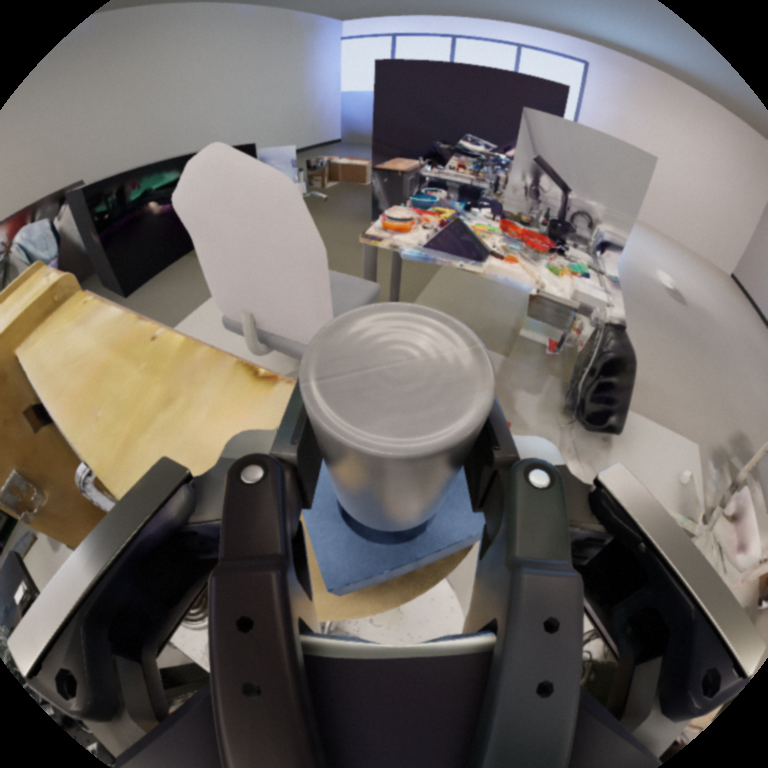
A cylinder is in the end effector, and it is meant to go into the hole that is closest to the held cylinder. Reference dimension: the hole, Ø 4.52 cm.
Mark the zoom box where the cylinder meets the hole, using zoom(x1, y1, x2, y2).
zoom(220, 300, 530, 610)
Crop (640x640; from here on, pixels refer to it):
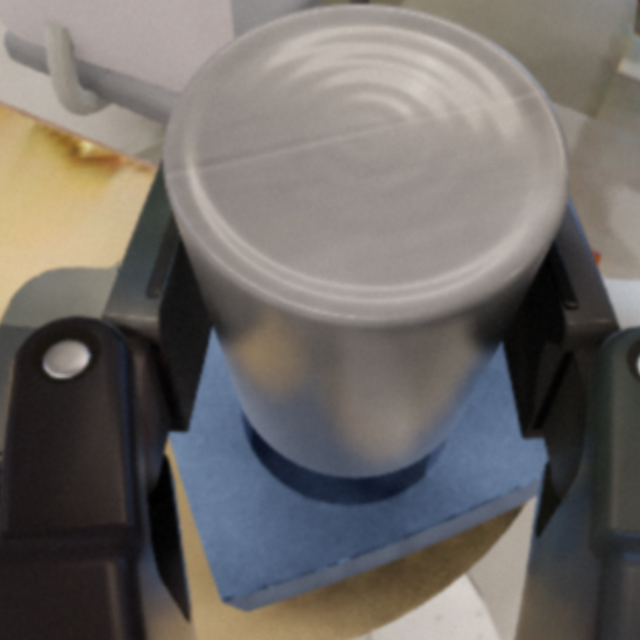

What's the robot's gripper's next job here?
It's lined up and straight, so guide it straight in.
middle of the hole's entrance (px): (346, 399)
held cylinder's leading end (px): (352, 361)
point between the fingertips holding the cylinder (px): (359, 188)
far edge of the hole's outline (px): (360, 306)
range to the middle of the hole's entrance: 14.1 cm
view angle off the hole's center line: 20 deg
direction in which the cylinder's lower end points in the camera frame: [-0.02, 0.61, 0.79]
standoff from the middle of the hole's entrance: 20.2 mm
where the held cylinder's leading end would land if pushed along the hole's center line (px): (346, 399)
